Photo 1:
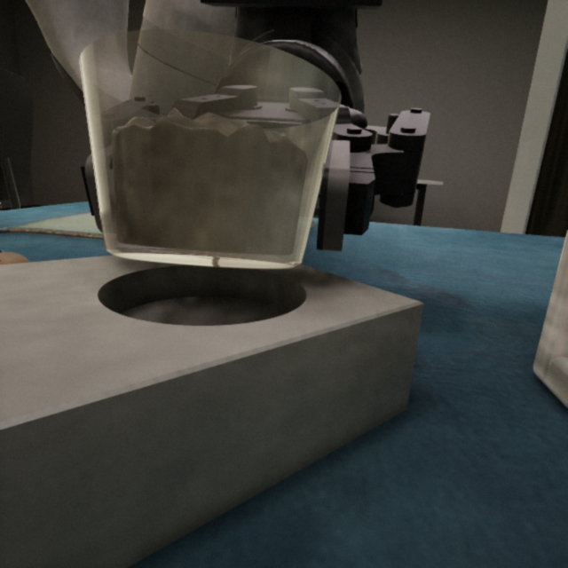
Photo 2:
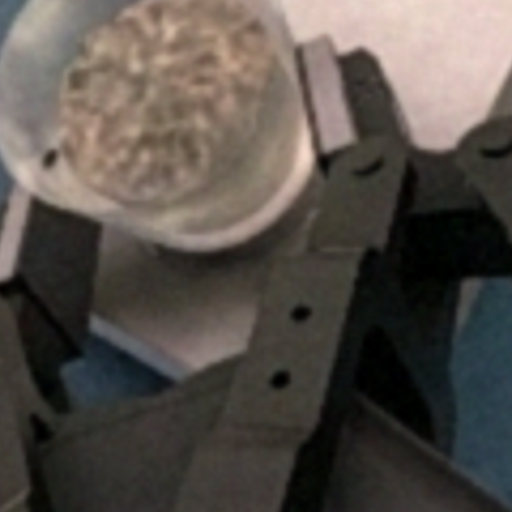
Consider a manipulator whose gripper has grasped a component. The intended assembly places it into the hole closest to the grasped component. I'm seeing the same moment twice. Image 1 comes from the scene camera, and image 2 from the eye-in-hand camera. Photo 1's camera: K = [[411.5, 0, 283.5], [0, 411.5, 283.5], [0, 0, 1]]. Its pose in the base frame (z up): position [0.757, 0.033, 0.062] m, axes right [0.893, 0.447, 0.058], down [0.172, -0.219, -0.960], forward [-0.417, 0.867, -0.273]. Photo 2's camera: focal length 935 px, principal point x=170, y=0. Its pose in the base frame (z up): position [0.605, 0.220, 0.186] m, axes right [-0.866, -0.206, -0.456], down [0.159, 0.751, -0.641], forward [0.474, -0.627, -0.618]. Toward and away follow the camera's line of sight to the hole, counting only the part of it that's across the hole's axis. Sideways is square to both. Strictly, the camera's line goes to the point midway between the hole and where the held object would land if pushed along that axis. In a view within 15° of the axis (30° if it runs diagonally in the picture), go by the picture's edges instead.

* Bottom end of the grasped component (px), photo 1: x=207, y=260
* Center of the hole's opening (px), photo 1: x=207, y=288
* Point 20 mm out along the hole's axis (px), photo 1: x=207, y=209
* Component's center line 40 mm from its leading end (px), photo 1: x=217, y=94
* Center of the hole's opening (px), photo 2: x=228, y=161
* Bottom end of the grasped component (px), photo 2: x=214, y=143
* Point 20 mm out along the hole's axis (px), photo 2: x=188, y=109
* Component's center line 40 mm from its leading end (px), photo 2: x=127, y=55
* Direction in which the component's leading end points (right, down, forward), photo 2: [0.43, 0.52, 0.74]
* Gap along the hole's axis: 7.3 mm
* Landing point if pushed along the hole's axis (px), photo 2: x=228, y=161
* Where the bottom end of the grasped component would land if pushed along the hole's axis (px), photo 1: x=207, y=288
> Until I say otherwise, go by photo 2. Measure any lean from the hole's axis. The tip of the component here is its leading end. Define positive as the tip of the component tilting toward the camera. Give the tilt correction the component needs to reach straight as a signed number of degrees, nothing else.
9
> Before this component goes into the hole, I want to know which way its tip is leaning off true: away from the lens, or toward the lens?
Away from the lens
